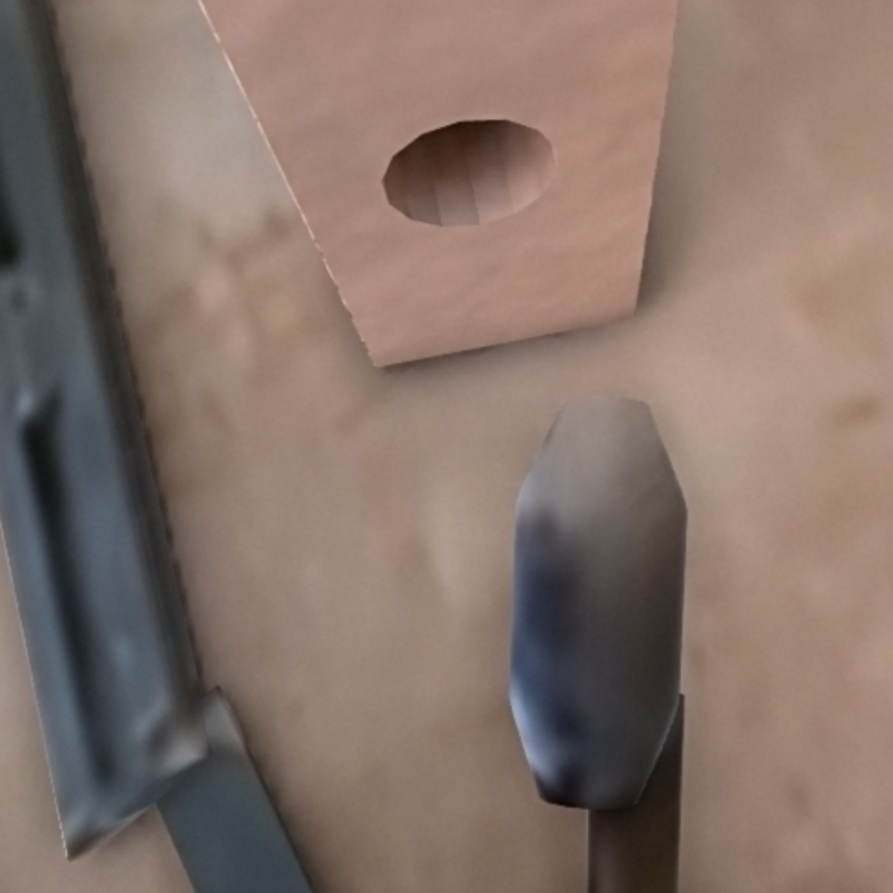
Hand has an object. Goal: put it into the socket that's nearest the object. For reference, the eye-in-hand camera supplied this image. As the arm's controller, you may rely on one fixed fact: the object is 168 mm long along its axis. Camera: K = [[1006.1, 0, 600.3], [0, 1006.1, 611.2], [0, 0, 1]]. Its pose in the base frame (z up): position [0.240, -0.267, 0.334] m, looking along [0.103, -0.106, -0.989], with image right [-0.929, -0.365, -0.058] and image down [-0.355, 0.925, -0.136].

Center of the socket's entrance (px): [471, 177]
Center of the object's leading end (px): [604, 403]
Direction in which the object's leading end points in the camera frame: [0.03, -1.00, -0.04]
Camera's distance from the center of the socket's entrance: 12.3 cm
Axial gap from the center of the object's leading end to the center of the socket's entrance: 30.1 mm
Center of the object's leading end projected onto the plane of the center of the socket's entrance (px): [545, 142]

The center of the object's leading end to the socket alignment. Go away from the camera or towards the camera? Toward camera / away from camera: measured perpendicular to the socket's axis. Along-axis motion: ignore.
Away

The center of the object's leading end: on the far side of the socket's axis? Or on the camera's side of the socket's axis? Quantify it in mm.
Camera's side, 3.2 mm

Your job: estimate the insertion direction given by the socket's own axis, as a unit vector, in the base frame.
[0.56, -0.83, 0.00]

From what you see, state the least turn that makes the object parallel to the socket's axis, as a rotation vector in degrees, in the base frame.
[9, 6, 14]

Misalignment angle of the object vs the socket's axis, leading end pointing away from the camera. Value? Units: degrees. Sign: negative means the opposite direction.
-10.8

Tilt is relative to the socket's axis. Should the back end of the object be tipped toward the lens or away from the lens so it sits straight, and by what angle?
Toward the lens, 10.8°

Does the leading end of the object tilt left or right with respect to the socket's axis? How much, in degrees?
Right, 14.0°

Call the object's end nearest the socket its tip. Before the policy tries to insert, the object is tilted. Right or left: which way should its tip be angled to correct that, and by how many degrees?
Left, 14.0 degrees

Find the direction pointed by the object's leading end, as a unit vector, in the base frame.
[0.33, -0.93, 0.18]
